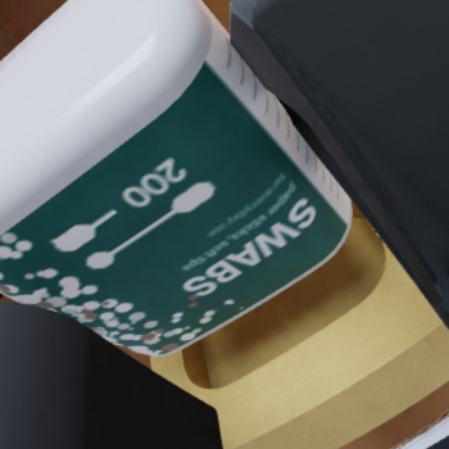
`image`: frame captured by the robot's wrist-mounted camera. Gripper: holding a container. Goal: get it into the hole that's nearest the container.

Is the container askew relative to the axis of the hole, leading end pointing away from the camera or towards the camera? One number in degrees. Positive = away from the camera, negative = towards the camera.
12

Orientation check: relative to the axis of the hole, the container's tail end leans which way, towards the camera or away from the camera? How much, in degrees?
Towards, 12°

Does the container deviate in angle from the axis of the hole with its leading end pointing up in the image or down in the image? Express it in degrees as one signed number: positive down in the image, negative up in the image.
-4

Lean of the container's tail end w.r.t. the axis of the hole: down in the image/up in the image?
Down

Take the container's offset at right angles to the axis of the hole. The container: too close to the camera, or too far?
Too close

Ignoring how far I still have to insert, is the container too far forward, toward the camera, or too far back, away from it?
It's too far forward.

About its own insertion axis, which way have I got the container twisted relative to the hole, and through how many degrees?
Clockwise, through 2 degrees.

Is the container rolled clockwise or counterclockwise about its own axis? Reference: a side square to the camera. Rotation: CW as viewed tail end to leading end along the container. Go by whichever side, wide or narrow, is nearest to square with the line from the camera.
Clockwise
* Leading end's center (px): (219, 243)
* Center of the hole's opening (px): (271, 290)
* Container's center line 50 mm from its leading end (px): (70, 128)
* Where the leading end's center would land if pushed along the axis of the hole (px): (279, 294)
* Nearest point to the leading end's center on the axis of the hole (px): (212, 238)
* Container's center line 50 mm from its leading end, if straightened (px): (68, 101)
